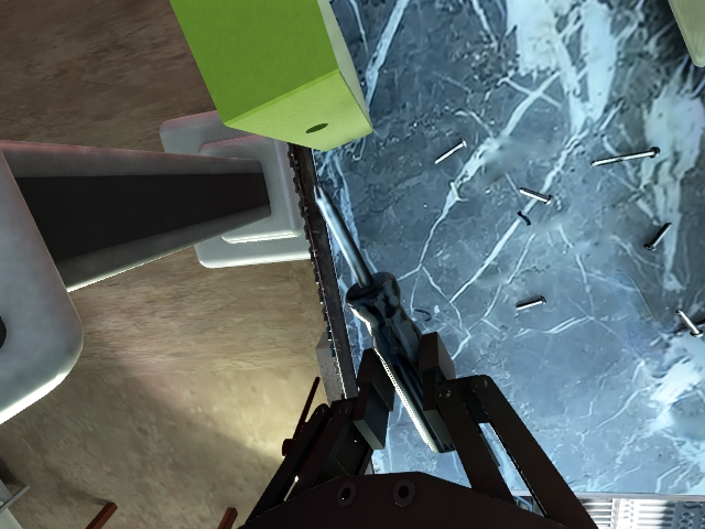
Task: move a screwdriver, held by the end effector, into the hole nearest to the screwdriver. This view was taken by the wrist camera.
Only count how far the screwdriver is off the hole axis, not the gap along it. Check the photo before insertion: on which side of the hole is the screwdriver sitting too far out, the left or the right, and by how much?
The left, 7.0 mm
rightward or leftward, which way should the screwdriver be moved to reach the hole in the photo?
rightward
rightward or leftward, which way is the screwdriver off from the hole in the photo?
leftward
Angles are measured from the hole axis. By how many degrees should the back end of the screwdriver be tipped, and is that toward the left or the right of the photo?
7.4°, toward the left.
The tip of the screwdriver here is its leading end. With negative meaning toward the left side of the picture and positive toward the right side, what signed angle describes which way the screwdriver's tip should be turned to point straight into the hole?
+7.4°
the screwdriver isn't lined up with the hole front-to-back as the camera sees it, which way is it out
forward, toward the camera
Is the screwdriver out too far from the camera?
No
